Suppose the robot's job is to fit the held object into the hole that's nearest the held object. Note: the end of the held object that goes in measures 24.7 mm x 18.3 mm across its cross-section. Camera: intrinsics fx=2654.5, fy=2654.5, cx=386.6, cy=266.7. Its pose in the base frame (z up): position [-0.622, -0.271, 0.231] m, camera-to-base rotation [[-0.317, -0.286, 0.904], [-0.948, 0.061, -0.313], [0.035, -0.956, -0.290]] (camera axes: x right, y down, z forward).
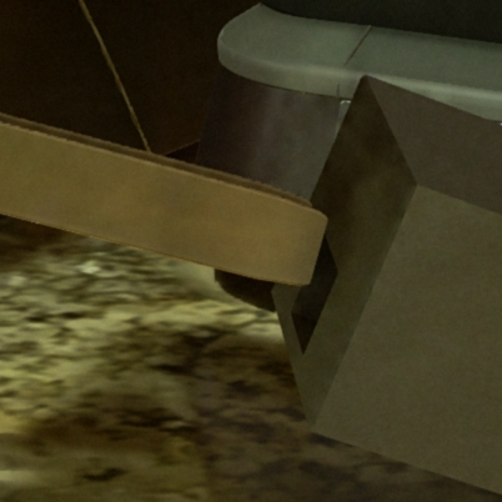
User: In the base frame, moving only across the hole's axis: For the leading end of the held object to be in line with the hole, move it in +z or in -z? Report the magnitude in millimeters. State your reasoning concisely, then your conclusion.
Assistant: Move down in the image ≈ 10.0 mm, along [-0.17, 0.37, -0.91]
Move away from the camera ≈ 4.7 mm, along [0.97, -0.08, -0.22]
z: 10.0 × -0.91 + 4.7 × -0.22 = -10.1 mm
So: 10.1 mm -z
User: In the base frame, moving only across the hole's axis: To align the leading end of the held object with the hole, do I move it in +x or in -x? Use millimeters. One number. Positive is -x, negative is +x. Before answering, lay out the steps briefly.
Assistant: Move down in the image ≈ 10.0 mm, along [-0.17, 0.37, -0.91]
Move away from the camera ≈ 4.7 mm, along [0.97, -0.08, -0.22]
x: 10.0 × -0.17 + 4.7 × 0.97 = 2.9 mm
So: -2.9
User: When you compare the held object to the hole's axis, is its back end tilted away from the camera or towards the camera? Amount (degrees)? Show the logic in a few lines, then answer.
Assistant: If it were straight, the held object would be seen about 77° from end-on
It's seen about 80° from end-on
Its back end leans 80 - 77 = 3° away from the camera, so its leading end points towards the camera
So: 3° away
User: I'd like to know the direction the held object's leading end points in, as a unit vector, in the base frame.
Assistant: [-0.18, -0.95, -0.26]
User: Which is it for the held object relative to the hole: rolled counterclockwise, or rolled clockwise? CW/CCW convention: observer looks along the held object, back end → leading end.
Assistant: counterclockwise
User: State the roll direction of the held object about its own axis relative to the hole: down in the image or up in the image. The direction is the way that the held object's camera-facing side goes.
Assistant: up
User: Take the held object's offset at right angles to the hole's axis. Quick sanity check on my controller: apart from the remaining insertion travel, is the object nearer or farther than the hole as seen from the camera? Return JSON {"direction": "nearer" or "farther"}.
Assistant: {"direction": "nearer"}
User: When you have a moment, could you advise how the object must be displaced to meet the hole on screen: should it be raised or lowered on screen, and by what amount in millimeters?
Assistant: Lowered, 10.0 mm
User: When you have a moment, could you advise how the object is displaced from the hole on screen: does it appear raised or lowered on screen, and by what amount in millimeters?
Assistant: Raised, 10.0 mm
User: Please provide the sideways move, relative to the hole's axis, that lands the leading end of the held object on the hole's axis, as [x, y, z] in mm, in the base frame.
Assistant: [2.8, 3.3, -10.2]
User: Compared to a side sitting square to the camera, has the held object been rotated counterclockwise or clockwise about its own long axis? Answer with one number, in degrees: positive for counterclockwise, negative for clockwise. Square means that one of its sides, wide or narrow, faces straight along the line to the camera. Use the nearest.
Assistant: -6
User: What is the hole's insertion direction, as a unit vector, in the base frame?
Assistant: [-0.16, -0.92, -0.35]
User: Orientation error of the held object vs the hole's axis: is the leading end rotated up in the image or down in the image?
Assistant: up
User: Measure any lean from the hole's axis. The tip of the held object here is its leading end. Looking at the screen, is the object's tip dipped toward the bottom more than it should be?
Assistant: No
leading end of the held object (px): (310, 243)
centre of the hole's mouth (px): (313, 293)
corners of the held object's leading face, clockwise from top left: (312, 200), (329, 215), (308, 287), (292, 269)
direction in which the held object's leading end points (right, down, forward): [0.95, 0.25, 0.21]
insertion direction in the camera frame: [0.91, 0.32, 0.25]
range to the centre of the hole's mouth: 58.1 cm
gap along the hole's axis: 5.4 mm
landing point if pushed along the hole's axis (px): (333, 251)
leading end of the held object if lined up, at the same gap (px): (290, 285)
